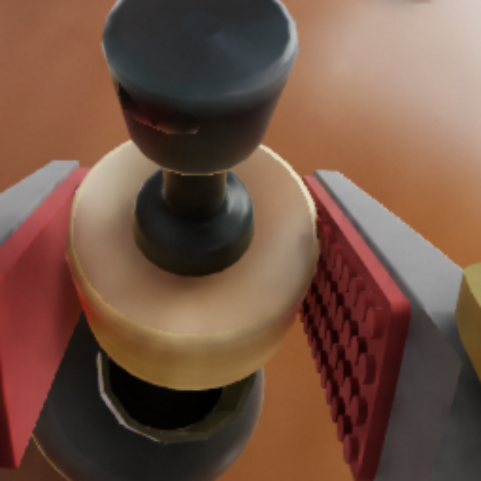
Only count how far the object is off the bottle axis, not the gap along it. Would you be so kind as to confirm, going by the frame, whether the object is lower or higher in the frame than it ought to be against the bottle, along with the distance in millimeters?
Higher, 11.6 mm
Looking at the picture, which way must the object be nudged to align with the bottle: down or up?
Down
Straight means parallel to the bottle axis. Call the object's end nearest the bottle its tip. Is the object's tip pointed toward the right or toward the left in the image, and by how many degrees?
Toward the right, 10°
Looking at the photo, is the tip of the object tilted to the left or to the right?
To the right.
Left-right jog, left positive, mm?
-0.9 mm
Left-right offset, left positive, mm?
0.9 mm
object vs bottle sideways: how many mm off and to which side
0.9 mm, left
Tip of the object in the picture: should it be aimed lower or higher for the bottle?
higher
